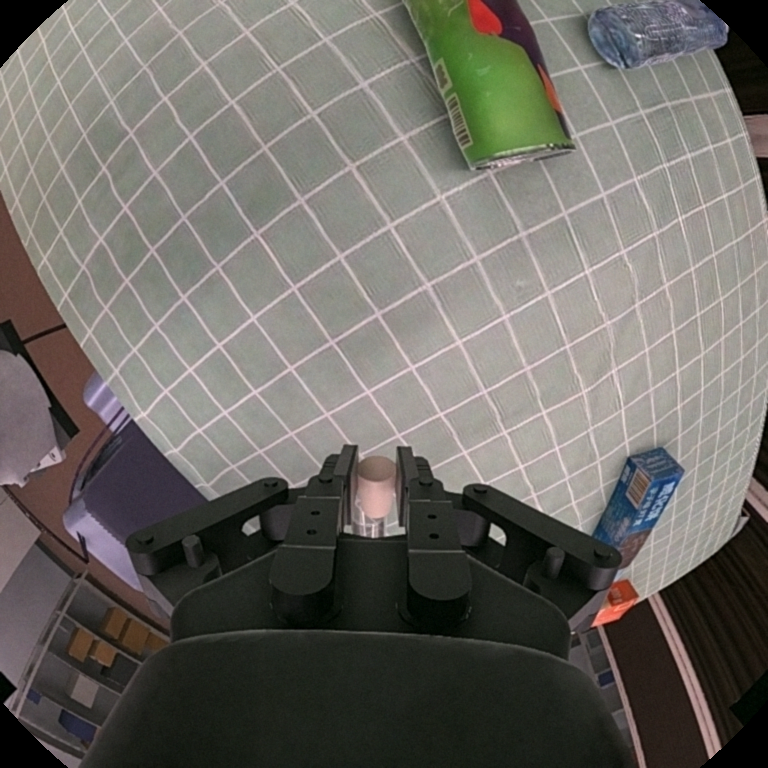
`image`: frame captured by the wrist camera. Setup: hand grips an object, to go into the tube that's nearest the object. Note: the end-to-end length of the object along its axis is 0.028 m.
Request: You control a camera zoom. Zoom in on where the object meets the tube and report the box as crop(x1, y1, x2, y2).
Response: crop(320, 440, 420, 540)
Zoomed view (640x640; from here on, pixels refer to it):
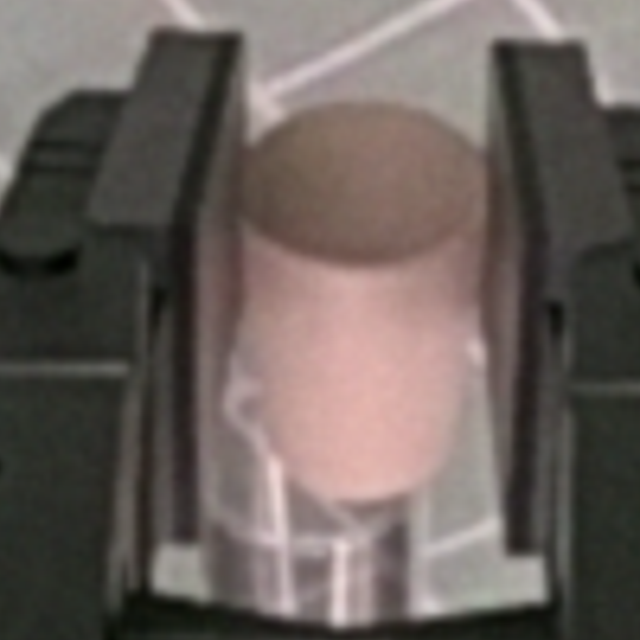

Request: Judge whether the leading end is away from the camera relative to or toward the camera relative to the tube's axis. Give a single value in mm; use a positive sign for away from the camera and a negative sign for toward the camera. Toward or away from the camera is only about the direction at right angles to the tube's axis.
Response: 2
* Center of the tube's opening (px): [307, 452]
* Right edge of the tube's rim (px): [415, 450]
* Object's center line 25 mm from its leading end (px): [363, 206]
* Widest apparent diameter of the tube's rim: 215 px
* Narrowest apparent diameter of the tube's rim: 158 px
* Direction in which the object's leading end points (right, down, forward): [-0.03, 0.88, 0.47]
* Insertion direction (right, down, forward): [-0.01, 0.89, 0.47]

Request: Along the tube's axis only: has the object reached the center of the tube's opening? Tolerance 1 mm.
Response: Yes
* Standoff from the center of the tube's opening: 1 mm
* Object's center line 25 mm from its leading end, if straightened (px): [358, 206]
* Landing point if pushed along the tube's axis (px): [359, 437]
